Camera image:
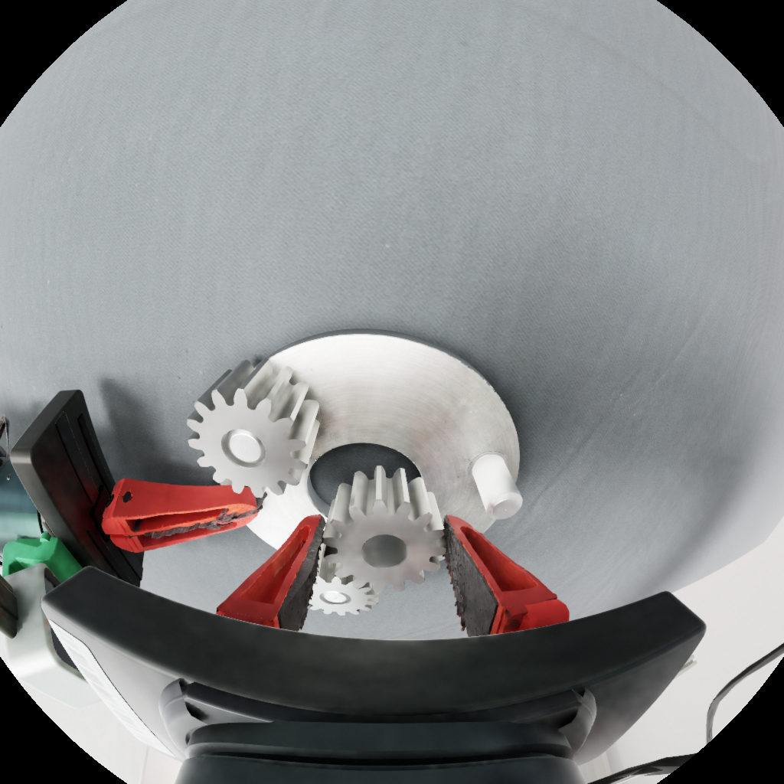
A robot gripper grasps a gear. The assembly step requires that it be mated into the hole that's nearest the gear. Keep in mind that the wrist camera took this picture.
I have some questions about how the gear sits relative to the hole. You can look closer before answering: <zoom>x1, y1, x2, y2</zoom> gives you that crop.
<zoom>250, 390, 530, 670</zoom>
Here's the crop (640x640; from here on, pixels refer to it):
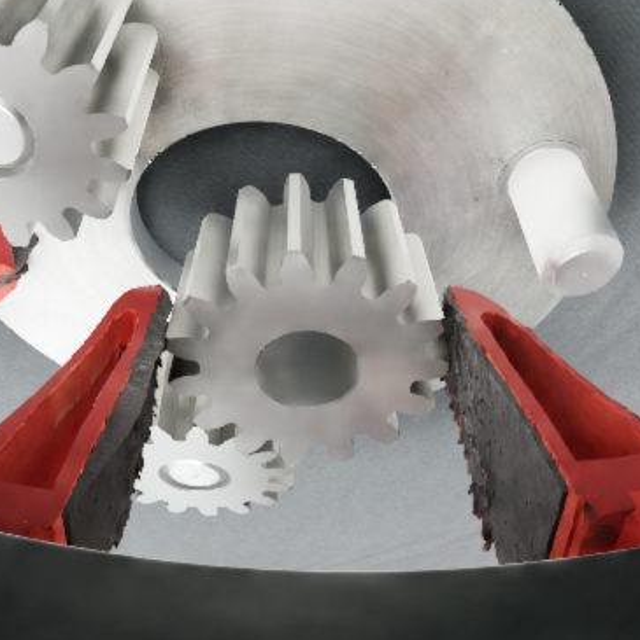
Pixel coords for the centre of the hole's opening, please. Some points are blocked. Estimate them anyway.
(262, 231)
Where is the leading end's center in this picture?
(305, 279)
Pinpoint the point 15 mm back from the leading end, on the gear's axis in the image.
(306, 329)
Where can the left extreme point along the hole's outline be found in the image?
(129, 225)
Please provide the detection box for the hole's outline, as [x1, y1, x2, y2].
[128, 123, 396, 316]
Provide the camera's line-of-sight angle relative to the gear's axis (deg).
33
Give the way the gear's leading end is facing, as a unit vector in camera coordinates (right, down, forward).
[-0.03, -0.21, 0.98]
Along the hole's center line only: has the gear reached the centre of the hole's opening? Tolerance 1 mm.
no
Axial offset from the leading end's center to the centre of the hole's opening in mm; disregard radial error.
12.8 mm
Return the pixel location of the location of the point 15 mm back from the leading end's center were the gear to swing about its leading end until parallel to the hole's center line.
(307, 345)
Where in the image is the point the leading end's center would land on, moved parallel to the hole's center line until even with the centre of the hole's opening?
(304, 230)
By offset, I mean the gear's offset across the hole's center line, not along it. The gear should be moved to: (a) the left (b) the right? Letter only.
a
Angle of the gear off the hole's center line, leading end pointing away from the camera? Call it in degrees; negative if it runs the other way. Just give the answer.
14
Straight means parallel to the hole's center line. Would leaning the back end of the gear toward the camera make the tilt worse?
Yes
